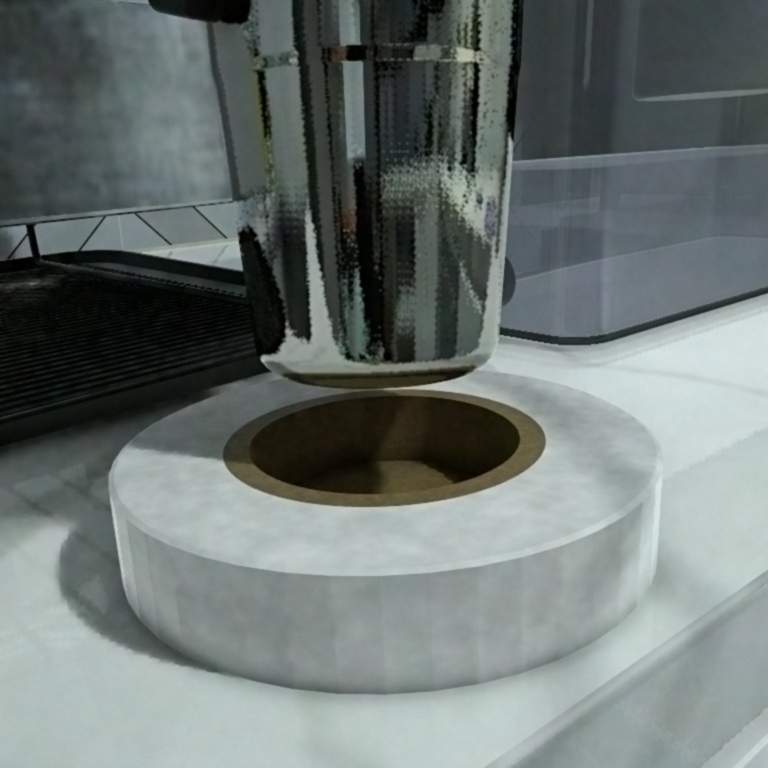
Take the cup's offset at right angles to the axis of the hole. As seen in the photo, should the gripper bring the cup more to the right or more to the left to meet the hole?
It should bring it more to the right.

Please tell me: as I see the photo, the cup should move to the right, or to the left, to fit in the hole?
To the right

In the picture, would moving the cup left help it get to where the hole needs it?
No

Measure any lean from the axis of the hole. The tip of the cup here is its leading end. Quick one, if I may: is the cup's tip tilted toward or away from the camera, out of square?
Toward

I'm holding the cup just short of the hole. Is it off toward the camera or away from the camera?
It's off away from the camera.

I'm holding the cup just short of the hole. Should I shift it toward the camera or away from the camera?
I should shift it toward the camera.

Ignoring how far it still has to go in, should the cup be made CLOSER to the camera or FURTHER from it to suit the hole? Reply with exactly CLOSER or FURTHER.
CLOSER
